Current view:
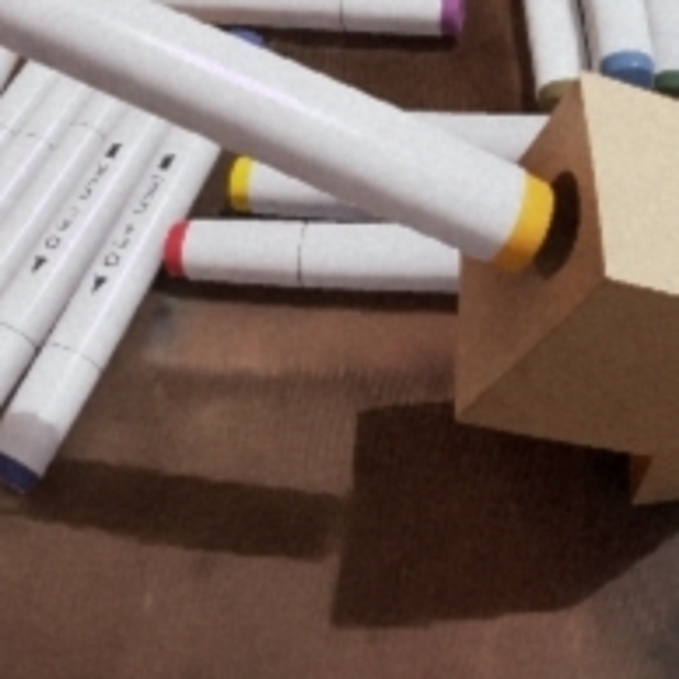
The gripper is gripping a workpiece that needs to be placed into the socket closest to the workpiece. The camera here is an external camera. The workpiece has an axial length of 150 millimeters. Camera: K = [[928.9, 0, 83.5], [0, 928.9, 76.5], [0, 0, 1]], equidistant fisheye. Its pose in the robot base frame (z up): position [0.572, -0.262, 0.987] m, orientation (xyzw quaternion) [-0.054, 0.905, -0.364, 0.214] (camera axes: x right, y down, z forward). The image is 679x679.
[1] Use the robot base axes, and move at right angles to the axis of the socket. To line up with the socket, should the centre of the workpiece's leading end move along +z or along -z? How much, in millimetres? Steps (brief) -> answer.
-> Move toward the bottom of the picture ≈ -1.5 mm, along [0.28, 0.79, -0.55]
Move to the far side ≈ -3.5 mm, along [0.36, -0.62, -0.70]
z: -1.5 × -0.55 + -3.5 × -0.7 = 3.3 mm
Answer: +z, 3.3 mm

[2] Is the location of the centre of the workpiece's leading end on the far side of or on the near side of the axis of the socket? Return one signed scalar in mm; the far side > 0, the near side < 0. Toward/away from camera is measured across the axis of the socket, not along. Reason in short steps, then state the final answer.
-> Leading end at (534, 229), socket at (556, 224)
Gap along the axis ≈ 1.9 mm
Pushed straight in, it lands at (544, 231)
Its miss has a component of 9.5 px to the far side
Scale that way ≈ 2.69 px/mm
Offset = 9.5 / 2.69 = 3.5 mm
Answer: 3.5

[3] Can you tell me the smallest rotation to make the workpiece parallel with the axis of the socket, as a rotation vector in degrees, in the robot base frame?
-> [-5, 1, 10]

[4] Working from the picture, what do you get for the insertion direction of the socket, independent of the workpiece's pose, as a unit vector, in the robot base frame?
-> [-0.89, 0.00, -0.46]

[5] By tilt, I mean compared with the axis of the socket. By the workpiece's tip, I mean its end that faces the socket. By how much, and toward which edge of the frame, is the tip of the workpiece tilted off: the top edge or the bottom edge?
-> 9° toward the bottom edge

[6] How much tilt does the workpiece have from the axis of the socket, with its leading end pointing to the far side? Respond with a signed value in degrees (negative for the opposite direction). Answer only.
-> -7

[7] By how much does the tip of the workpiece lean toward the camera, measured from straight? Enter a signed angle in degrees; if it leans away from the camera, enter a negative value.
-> 7°

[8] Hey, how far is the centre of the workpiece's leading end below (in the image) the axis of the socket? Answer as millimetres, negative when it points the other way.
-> 1.5
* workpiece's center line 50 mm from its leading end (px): (243, 98)
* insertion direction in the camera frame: [0.96, 0.26, -0.09]
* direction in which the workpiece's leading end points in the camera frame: [0.89, 0.40, -0.20]
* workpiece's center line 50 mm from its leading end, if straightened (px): (226, 148)
